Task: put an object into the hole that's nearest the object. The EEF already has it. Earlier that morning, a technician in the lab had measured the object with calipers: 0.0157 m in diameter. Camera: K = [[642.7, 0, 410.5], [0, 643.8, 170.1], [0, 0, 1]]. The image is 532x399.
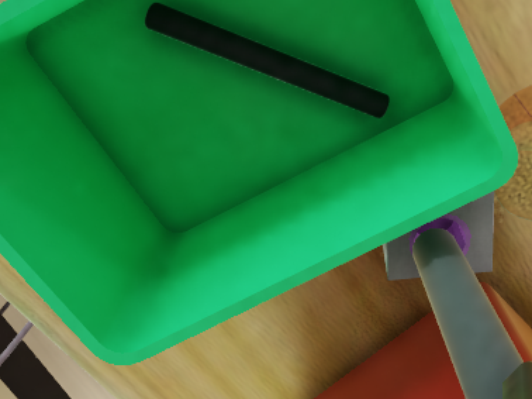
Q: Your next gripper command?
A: Tilt the object's tail end 4° to the left and 6° further from the camera, pivoting on its leading end. Move the object 2.7 mm to the right and 6.8 mm further from the camera. Then guide it straight in.
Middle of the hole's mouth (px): [440, 241]
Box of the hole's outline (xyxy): [414, 218, 465, 264]
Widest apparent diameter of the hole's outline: 53 px
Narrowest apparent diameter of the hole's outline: 45 px
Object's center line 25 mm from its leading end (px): [448, 278]
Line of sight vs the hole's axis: 31°
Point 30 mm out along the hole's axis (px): [454, 286]
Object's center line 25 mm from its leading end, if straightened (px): [445, 287]
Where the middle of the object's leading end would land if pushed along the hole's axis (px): [428, 228]
